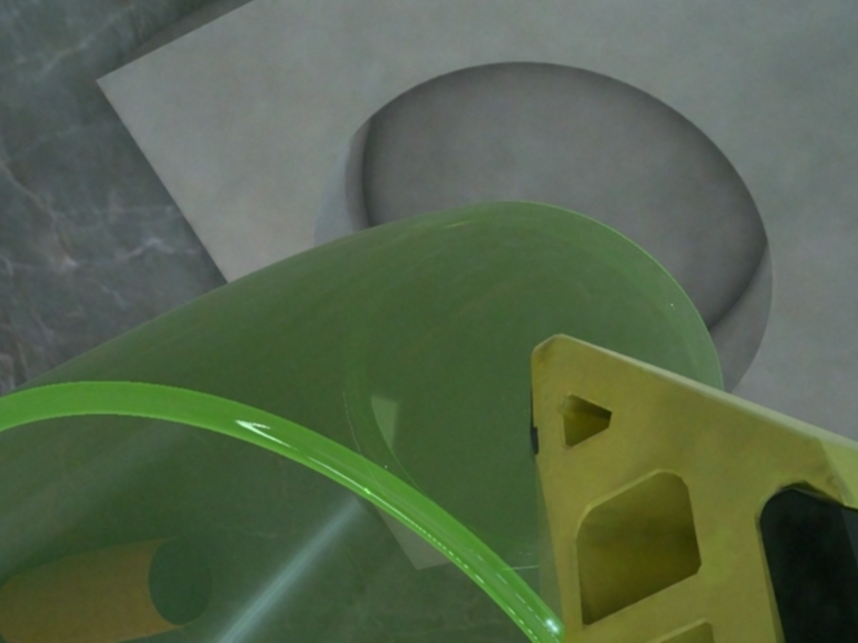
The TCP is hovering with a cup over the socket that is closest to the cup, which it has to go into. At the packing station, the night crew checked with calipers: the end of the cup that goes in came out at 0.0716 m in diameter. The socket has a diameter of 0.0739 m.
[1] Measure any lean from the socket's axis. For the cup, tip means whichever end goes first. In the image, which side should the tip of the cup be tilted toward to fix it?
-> Left
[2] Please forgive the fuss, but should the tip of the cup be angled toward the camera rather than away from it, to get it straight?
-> Yes
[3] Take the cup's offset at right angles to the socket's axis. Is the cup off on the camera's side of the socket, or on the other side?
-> the other side
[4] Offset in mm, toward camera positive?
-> -10.6 mm
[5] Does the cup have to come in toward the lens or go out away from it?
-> in
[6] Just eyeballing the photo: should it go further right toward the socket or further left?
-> It should go further left.
